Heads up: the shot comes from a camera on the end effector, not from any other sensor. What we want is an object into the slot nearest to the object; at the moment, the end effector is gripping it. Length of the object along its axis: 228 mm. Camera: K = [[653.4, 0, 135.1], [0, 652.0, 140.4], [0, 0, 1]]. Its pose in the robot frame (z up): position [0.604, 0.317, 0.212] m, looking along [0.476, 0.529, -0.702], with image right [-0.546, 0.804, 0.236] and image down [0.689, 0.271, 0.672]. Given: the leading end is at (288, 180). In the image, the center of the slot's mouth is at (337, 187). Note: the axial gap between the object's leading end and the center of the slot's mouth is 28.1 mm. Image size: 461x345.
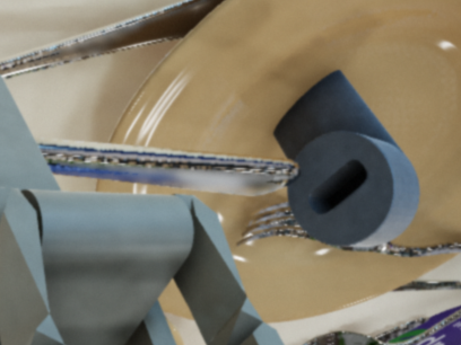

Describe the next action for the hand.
Tilt the object's back end 12° toward the camera, pivoting on its leading end. Move the object 1.7 mm toward the camera. Then push it straight in.
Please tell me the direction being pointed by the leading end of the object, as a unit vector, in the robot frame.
[-0.11, 0.99, -0.12]
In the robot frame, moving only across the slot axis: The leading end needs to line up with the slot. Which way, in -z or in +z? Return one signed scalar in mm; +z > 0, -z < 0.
1.3
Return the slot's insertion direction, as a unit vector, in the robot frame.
[0.05, 0.96, -0.26]
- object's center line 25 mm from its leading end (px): (224, 173)
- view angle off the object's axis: 43°
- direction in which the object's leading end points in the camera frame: [0.82, 0.11, 0.56]
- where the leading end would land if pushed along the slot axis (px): (332, 186)
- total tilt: 12°
